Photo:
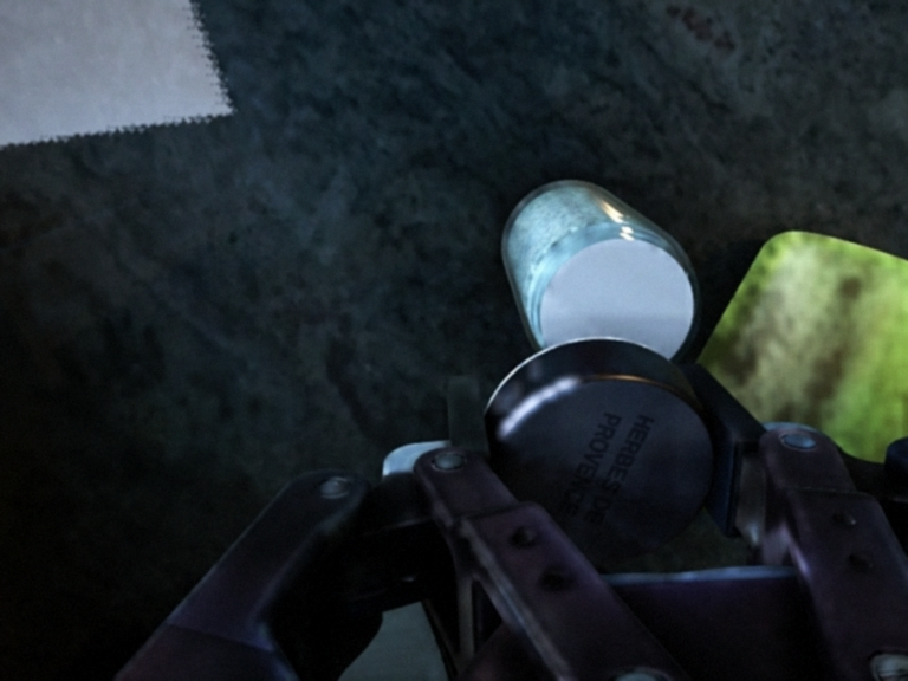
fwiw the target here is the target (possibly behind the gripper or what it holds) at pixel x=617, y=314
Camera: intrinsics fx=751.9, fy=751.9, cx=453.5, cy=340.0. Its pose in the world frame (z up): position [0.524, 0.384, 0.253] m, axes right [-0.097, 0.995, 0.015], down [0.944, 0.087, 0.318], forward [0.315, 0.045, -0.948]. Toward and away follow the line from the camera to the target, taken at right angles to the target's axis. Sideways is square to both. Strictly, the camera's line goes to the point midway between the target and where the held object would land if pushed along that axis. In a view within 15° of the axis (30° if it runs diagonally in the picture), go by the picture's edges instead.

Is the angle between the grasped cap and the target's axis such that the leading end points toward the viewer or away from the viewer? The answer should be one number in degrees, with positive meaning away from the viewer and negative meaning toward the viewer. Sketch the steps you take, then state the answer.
If it were straight, the grasped cap would be seen about 28° from end-on
It's seen about 34° from end-on
Its tail end leans 34 - 28 = 6° away from the viewer, so its leading end points toward the viewer
Answer: -6

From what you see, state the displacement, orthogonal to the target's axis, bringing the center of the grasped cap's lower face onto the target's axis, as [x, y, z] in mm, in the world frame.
[-17.5, 10.2, 0.0]

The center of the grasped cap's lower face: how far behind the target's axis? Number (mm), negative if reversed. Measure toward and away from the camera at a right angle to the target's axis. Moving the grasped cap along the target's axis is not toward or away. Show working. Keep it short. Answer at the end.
Leading end at (588, 435), target at (617, 314)
Gap along the axis ≈ 31.3 mm
Pushed straight on, it lands at (564, 379)
Its miss has a component of 30.7 px away from the viewer
Scale that way ≈ 3.87 px/mm
Offset = 30.7 / 3.87 = 7.9 mm
Answer: 7.9

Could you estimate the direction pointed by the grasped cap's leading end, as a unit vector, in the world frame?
[-0.12, -0.02, -0.99]

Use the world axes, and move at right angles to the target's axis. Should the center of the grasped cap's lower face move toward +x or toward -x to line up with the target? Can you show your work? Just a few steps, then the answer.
Move to the right ≈ 18.6 mm, along [-0.60, 0.80, 0.00]
Move away from the viewer ≈ -7.9 mm, along [0.80, 0.60, 0.00]
x: 18.6 × -0.6 + -7.9 × 0.8 = -17.5 mm
Answer: -x

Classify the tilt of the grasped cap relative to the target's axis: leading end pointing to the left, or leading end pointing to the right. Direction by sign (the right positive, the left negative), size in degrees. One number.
3

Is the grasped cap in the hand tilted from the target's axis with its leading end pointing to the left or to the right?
right

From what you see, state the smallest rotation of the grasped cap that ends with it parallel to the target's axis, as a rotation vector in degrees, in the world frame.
[1, -7, 0]
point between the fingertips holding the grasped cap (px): (572, 406)
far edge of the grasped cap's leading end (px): (635, 510)
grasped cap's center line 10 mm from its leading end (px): (598, 463)
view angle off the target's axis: 21 degrees
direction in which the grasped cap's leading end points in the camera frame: [-0.02, -0.43, 0.90]
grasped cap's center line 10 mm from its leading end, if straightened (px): (598, 458)
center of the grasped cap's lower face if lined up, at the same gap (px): (652, 359)
